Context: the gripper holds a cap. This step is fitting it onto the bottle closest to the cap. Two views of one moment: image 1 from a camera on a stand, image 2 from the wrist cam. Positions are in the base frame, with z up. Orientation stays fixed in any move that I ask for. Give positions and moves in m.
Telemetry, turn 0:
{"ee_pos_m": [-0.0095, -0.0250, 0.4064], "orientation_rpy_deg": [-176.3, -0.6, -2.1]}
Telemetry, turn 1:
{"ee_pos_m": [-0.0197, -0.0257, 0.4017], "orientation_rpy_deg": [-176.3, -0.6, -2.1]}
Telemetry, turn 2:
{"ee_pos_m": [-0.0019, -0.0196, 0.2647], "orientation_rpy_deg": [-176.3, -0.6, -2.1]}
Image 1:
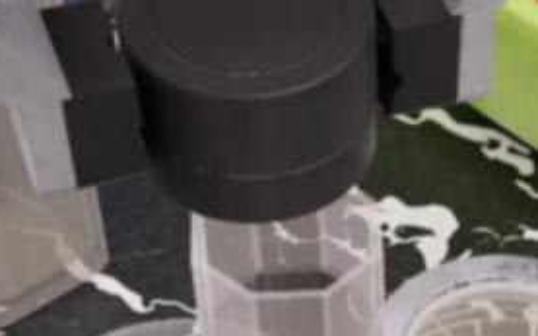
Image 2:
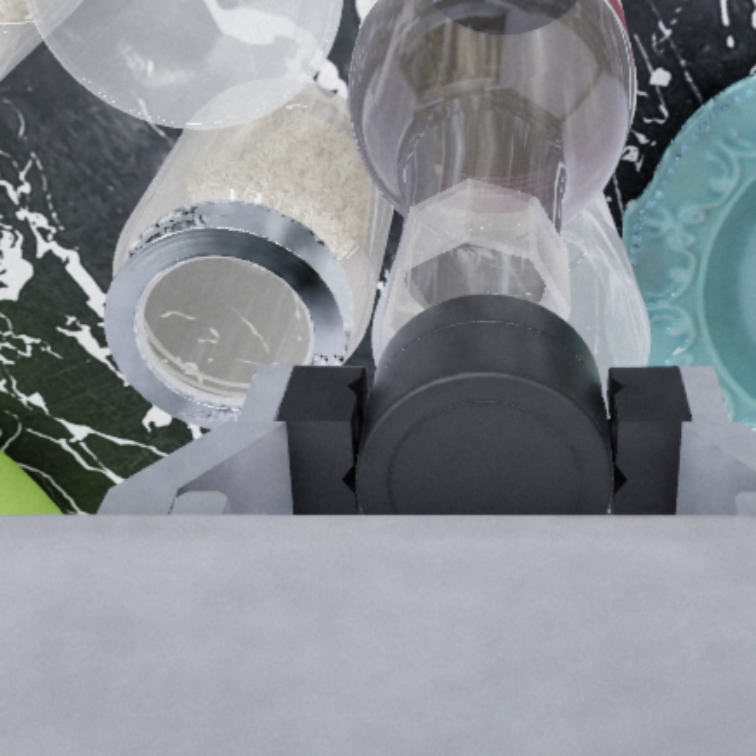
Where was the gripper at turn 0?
[-0.0095, -0.0250, 0.4064]

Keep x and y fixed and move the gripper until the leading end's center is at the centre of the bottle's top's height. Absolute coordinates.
[-0.0019, -0.0196, 0.2503]
